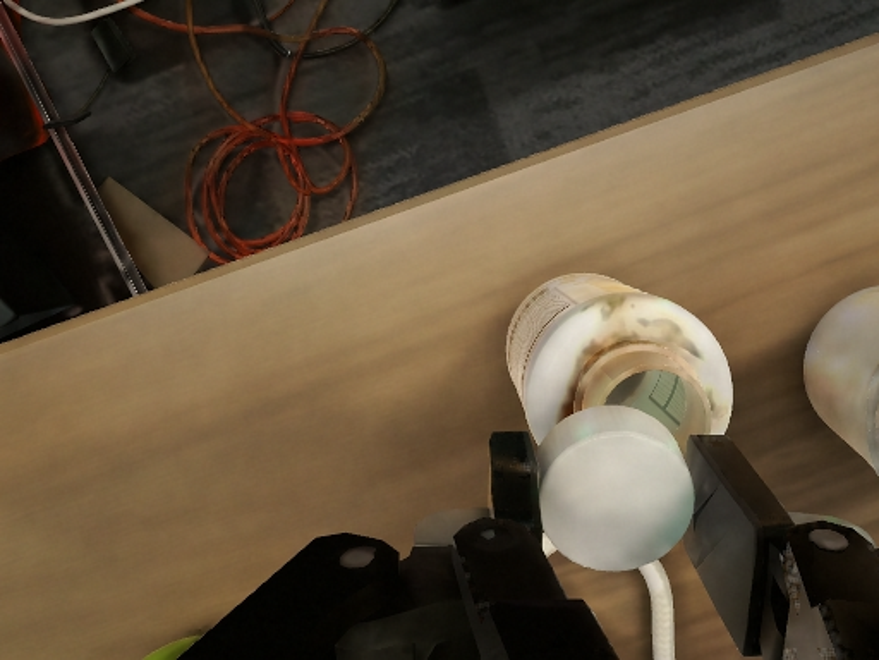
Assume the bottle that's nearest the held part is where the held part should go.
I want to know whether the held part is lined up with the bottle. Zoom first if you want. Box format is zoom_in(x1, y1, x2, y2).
zoom_in(440, 330, 770, 660)
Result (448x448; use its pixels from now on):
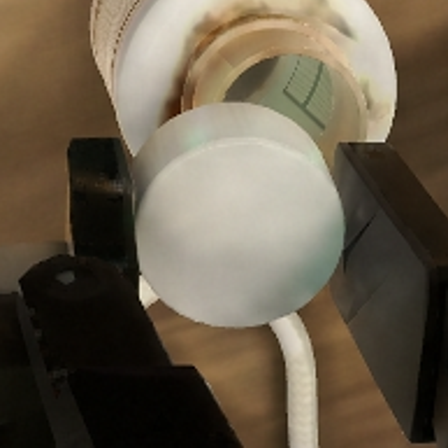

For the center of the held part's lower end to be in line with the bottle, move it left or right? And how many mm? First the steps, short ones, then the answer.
Leading end at (226, 196), bottle at (289, 124)
Gap along the axis ≈ 3.2 mm
Pushed straight on, it lands at (222, 189)
Its miss has a component of 65.0 px left
Scale that way ≈ 7.44 px/mm
Offset = 65.0 / 7.44 = 8.7 mm
Final answer: right, 8.7 mm

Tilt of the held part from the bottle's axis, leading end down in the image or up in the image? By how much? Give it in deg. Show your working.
Leading end at (226, 196)
10 mm back along its center line: (237, 232)
If it were straight, that would be at (239, 219)
The difference has a component of 13.3 px down in the image
At about 7.77 px/mm, that's 13.3 / 7.77 = 1.7 mm
Its tail end leans asin(1.7 / 10) = 10° that way, so its leading end points up in the image
Final answer: up, 10°

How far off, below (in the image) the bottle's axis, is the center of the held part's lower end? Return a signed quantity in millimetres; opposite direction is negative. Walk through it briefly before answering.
Leading end at (226, 196), bottle at (289, 124)
Gap along the axis ≈ 3.2 mm
Pushed straight on, it lands at (222, 189)
Its miss has a component of 65.0 px down in the image
Scale that way ≈ 7.27 px/mm
Offset = 65.0 / 7.27 = 8.9 mm
Final answer: 8.9
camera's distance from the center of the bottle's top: 17.4 cm
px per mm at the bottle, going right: 7.5
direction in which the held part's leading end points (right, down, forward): [0.03, -0.30, 0.95]
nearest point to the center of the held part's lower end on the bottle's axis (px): (294, 130)
